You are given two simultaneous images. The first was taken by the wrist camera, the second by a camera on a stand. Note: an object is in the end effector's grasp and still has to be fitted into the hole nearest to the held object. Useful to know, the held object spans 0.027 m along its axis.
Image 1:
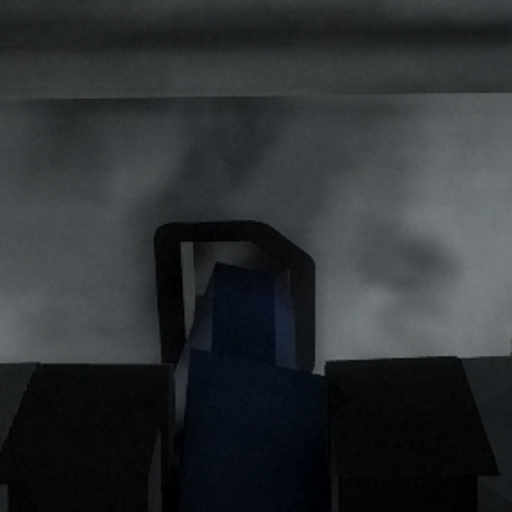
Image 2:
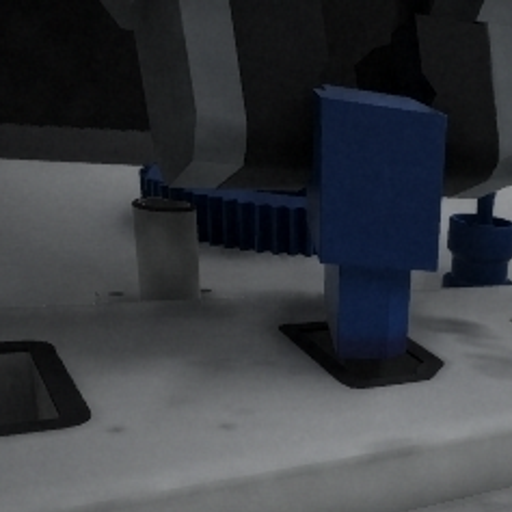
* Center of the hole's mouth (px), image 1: (236, 318)
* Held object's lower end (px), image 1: (231, 341)
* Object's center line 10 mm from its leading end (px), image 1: (228, 442)
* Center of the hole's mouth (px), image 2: (365, 349)
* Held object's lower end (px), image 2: (364, 333)
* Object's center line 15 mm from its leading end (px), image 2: (368, 208)
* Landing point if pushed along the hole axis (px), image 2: (363, 350)
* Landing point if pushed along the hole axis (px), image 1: (232, 321)
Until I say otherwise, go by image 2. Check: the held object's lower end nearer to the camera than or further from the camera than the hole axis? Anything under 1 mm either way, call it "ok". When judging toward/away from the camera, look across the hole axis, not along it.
ok
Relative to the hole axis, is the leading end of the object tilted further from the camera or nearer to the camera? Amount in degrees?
0 degrees
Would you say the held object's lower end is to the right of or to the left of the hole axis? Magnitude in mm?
0.2 mm left
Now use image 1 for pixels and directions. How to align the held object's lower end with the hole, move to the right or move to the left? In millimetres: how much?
0.4 mm right
